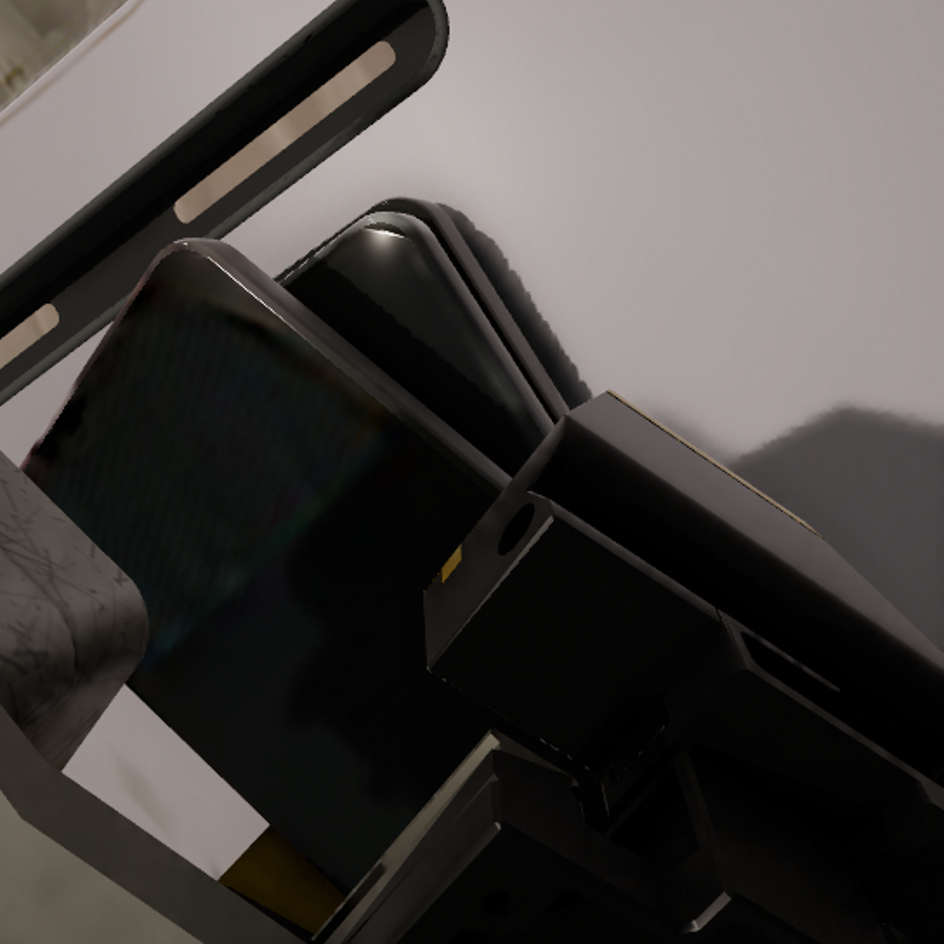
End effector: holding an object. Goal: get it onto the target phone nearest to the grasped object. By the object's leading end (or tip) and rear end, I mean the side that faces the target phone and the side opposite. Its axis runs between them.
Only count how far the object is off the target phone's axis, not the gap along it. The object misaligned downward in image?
No
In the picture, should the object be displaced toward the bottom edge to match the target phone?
Yes
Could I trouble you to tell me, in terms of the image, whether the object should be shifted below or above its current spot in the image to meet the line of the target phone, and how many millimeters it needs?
Below, 0.6 mm
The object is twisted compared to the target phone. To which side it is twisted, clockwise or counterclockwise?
Counterclockwise
